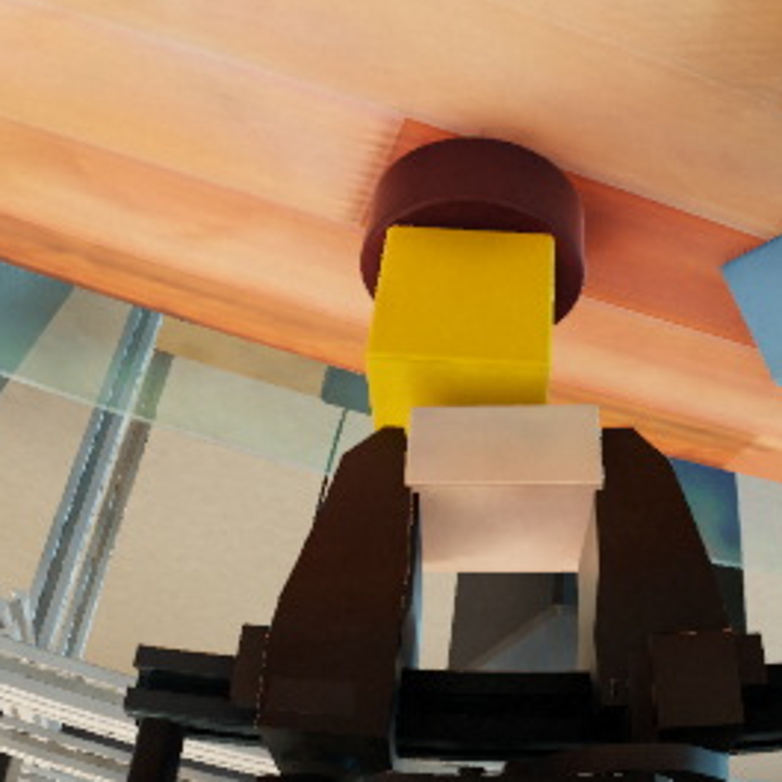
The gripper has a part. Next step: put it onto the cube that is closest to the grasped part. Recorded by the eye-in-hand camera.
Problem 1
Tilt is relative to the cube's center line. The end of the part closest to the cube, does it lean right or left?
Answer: It leans left.

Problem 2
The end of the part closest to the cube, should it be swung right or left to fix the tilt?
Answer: It should be swung right.

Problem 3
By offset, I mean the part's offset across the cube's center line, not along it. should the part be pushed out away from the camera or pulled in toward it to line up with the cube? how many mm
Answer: pulled in toward the camera, 4.4 mm

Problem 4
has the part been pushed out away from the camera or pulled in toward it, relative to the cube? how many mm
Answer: pushed out away from the camera, 4.4 mm

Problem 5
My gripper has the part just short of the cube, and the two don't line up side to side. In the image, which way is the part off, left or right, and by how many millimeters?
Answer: Right, 8.2 mm

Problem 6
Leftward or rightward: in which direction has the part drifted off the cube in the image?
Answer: Rightward

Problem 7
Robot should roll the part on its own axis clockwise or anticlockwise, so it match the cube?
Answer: clockwise

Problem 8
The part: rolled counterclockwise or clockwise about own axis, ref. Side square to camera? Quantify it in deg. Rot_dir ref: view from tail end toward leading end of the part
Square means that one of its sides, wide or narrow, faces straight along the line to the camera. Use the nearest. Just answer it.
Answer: 0.1° counterclockwise

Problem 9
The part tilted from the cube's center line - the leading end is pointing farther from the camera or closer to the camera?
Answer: Farther
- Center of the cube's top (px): (456, 414)
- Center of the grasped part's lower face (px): (504, 456)
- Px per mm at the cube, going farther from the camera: 3.4
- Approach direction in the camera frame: [0.13, -0.71, 0.70]
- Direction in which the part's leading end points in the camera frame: [0.07, -0.67, 0.74]
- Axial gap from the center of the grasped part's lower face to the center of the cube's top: 4.6 mm
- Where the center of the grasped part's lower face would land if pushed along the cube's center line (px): (505, 432)
